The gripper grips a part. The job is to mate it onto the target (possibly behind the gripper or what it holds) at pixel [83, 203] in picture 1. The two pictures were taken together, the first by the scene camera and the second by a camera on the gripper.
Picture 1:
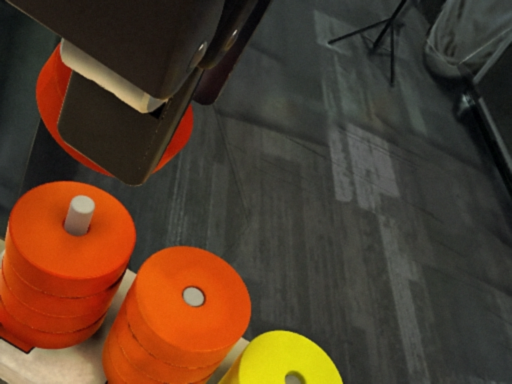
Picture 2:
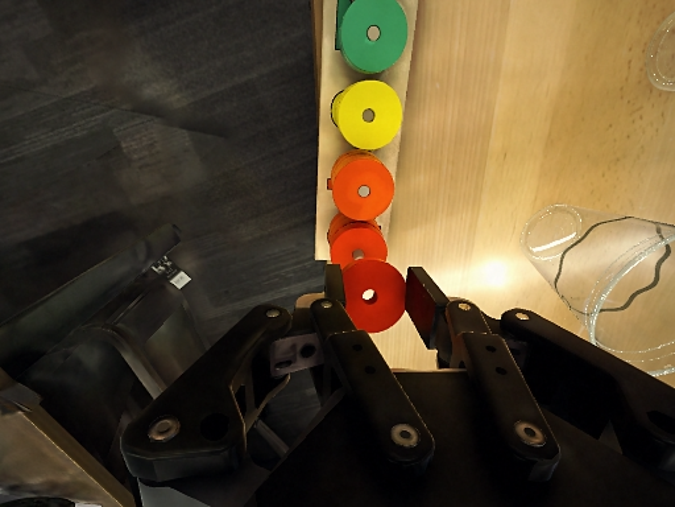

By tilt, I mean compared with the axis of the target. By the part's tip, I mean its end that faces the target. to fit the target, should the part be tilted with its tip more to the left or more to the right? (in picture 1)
right
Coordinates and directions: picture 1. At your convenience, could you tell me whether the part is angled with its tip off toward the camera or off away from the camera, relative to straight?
Away
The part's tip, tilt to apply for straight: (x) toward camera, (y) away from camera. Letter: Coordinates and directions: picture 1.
x
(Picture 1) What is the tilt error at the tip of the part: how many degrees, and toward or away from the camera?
7.6° away from the camera
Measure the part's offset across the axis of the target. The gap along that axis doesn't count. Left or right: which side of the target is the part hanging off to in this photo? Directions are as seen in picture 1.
left
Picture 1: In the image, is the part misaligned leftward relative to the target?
Yes
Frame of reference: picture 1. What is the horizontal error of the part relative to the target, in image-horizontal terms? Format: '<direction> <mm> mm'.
left 1 mm
